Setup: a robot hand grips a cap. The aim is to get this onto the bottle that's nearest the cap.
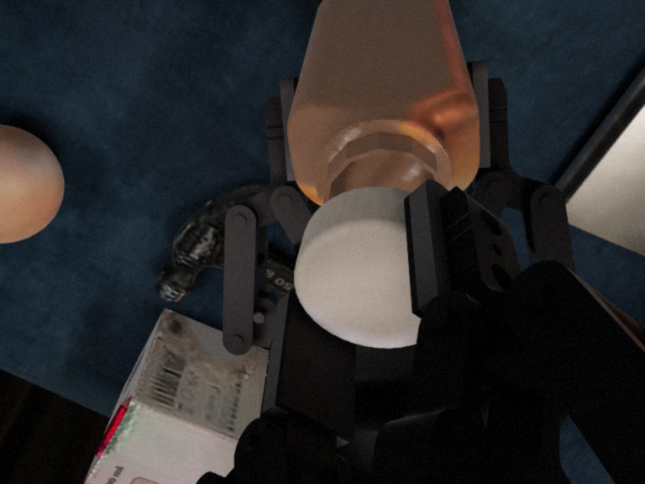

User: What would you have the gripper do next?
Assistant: Tilt the cap's back end 4° right and 2° toward the camera, pivoting on its leading end. Then push it straight on.
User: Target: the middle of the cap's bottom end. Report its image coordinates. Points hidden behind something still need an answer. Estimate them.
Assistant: (381, 252)
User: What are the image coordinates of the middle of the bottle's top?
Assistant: (383, 203)
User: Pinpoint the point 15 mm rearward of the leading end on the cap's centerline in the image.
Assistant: (376, 291)
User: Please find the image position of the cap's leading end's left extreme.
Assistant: (303, 248)
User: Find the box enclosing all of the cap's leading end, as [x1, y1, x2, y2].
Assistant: [303, 185, 463, 309]
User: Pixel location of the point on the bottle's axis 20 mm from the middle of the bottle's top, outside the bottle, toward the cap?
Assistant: (384, 244)
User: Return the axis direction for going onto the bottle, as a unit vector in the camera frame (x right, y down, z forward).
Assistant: [0.08, -0.58, 0.81]
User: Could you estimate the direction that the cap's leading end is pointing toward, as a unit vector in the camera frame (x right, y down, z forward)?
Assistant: [0.15, -0.61, 0.77]
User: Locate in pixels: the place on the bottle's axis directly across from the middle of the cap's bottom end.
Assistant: (384, 253)
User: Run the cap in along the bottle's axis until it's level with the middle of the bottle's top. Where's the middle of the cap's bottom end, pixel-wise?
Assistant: (382, 201)
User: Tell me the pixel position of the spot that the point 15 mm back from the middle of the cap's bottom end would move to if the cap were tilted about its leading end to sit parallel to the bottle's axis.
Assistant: (381, 289)
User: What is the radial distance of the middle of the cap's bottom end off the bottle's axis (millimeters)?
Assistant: 0.7 mm
